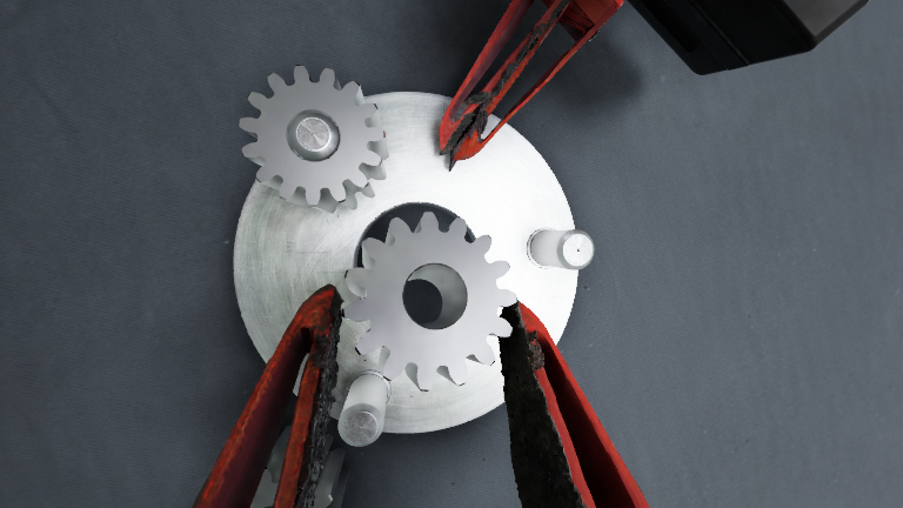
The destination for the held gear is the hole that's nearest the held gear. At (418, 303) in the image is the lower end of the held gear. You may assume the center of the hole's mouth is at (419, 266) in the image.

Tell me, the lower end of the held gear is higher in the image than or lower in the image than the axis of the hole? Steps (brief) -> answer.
Leading end at (418, 303), hole at (419, 266)
Gap along the axis ≈ 29.4 mm
Pushed straight in, it lands at (415, 288)
Its miss has a component of 22.4 px down in the image
Scale that way ≈ 2.48 px/mm
Offset = 22.4 / 2.48 = 9.0 mm
Answer: Lower

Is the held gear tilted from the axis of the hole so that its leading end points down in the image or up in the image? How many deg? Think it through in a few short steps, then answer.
Leading end at (418, 303)
20 mm back along its center line: (431, 297)
If it were straight, that would be at (422, 318)
The difference has a component of 20.4 px up in the image
At about 3.97 px/mm, that's 20.4 / 3.97 = 5.1 mm
Its rear end leans asin(5.1 / 20) = 15° that way, so its leading end points down in the image
Answer: 15° down

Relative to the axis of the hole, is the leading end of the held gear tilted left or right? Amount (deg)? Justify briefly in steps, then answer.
Leading end at (418, 303)
20 mm back along its center line: (431, 297)
If it were straight, that would be at (422, 318)
The difference has a component of 9.3 px right
At about 4.01 px/mm, that's 9.3 / 4.01 = 2.3 mm
Its rear end leans asin(2.3 / 20) = 7° that way, so its leading end points left
Answer: 7° left
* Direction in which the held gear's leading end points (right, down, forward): [-0.26, 0.22, 0.94]
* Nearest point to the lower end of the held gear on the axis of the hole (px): (424, 274)
